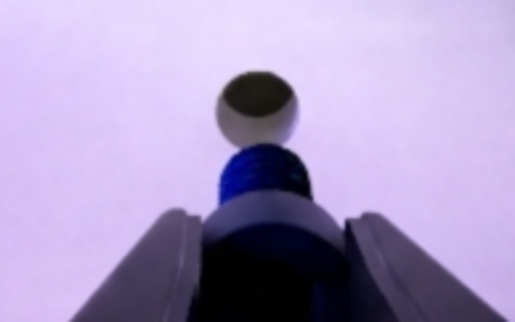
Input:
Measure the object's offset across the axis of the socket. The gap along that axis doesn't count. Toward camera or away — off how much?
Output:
1.6 mm toward the camera.
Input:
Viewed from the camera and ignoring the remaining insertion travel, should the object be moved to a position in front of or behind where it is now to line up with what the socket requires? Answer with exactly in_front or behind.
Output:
behind
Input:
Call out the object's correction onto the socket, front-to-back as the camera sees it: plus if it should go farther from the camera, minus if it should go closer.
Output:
+1.6 mm
